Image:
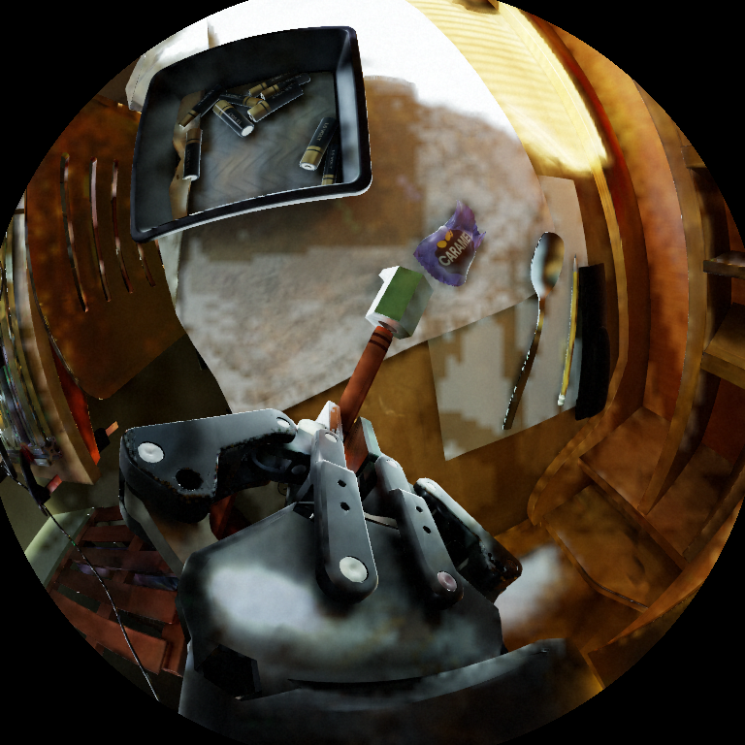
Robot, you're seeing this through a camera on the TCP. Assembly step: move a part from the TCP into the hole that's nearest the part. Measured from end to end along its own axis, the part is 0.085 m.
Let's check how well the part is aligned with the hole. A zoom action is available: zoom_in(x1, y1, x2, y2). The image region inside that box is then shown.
zoom_in(330, 280, 440, 390)
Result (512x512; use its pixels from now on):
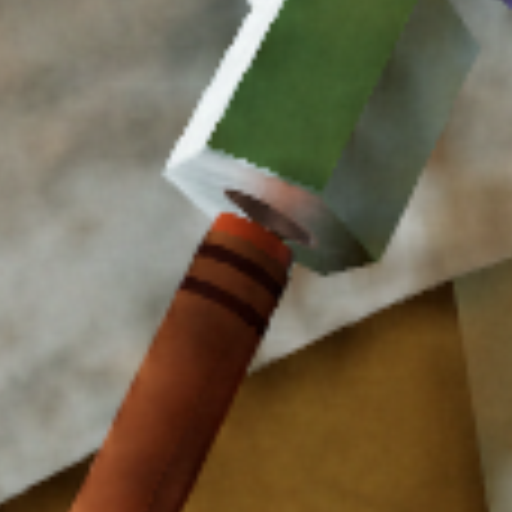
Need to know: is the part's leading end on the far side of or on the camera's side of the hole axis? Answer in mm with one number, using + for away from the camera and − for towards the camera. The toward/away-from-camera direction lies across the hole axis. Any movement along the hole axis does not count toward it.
1.6
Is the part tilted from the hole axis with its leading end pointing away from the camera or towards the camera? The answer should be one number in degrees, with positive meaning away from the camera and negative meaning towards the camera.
4
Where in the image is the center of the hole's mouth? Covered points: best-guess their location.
[268, 216]
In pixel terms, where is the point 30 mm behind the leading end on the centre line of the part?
[157, 446]
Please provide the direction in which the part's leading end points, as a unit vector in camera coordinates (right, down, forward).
[0.42, -0.88, 0.22]
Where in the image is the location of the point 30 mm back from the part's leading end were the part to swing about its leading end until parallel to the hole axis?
[151, 445]
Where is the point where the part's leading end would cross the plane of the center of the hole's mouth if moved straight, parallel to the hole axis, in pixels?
[265, 219]
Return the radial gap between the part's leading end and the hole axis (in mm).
1.6 mm
